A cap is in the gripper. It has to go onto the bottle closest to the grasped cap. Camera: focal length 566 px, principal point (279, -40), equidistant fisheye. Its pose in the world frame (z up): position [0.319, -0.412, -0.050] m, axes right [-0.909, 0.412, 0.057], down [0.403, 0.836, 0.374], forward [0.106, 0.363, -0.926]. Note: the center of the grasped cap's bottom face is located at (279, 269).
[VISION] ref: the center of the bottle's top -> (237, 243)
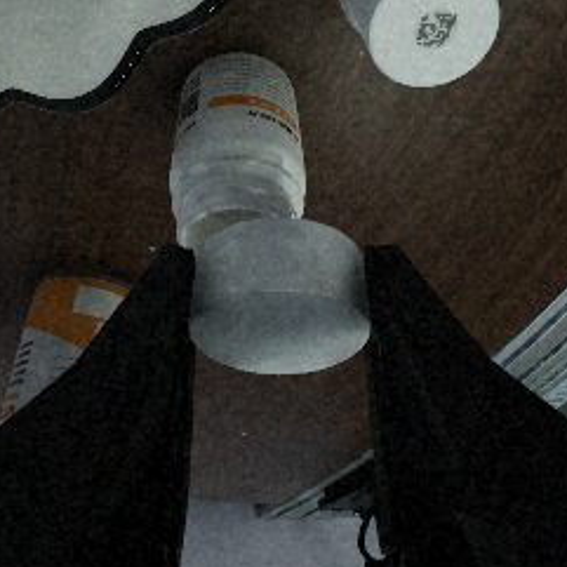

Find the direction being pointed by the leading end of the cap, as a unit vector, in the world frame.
[-0.05, 0.02, -1.00]
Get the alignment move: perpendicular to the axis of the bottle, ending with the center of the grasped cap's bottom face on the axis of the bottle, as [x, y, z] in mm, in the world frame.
[12.5, 8.4, 0.0]
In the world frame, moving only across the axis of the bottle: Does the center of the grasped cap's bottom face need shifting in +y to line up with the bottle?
Yes
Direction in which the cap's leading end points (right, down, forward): [0.00, -0.38, 0.93]
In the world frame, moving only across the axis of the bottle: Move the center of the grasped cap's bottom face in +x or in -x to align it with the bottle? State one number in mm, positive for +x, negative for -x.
+12.5
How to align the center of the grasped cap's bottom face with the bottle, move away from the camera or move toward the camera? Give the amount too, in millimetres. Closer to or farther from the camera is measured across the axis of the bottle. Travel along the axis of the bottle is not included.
Away, 12.8 mm
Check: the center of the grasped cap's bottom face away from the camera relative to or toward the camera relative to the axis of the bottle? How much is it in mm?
Toward, 12.8 mm
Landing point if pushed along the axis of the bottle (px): (274, 203)
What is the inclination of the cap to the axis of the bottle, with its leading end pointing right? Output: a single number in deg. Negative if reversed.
+3
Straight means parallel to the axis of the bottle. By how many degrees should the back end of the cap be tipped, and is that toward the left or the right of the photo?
3°, toward the right.
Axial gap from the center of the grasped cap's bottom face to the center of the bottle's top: 16.8 mm
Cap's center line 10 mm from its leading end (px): (279, 315)
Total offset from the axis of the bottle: 15.1 mm
